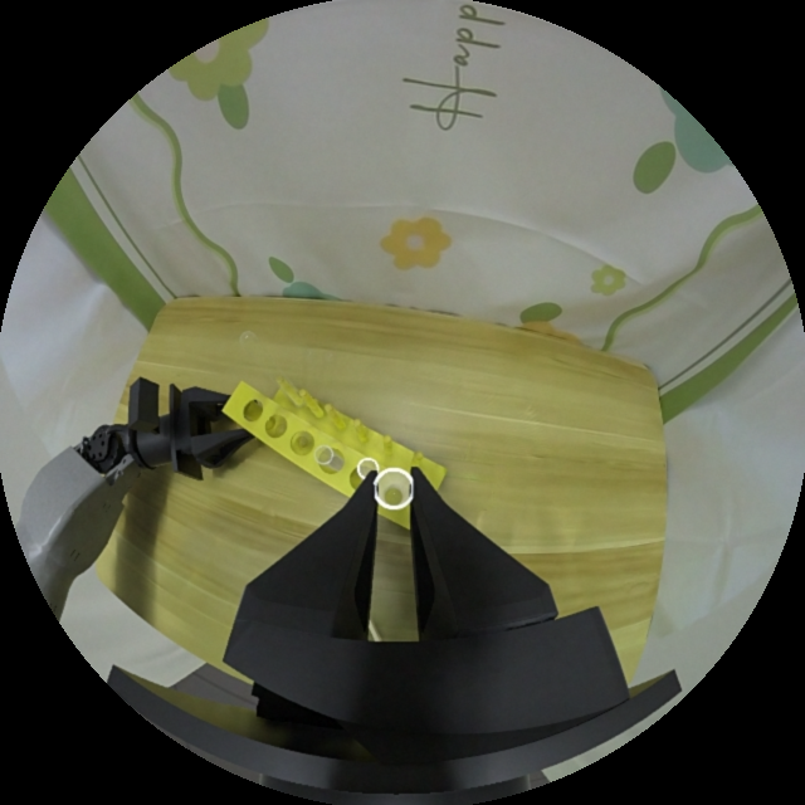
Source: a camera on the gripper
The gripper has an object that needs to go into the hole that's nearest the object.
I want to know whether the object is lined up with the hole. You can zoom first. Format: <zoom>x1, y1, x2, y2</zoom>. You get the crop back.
<zoom>320, 430, 450, 560</zoom>
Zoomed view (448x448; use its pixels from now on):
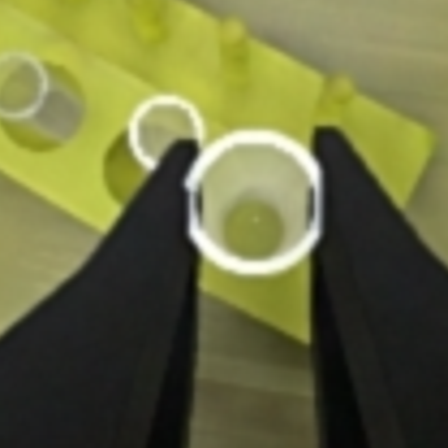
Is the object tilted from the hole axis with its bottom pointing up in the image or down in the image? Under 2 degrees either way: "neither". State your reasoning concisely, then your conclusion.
Bottom at (253, 231)
50 mm back along its center line: (254, 225)
If it were straight, that would be at (251, 227)
The difference has a component of 1.8 px up in the image
At about 5.24 px/mm, that's 1.8 / 5.24 = 0.3 mm
Its back end leans asin(0.3 / 50) = 0° that way
Answer: neither
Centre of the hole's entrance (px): (263, 232)
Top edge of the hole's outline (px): (263, 185)
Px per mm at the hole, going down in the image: 4.1
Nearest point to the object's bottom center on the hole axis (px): (263, 232)
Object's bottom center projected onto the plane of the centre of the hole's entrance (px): (253, 231)
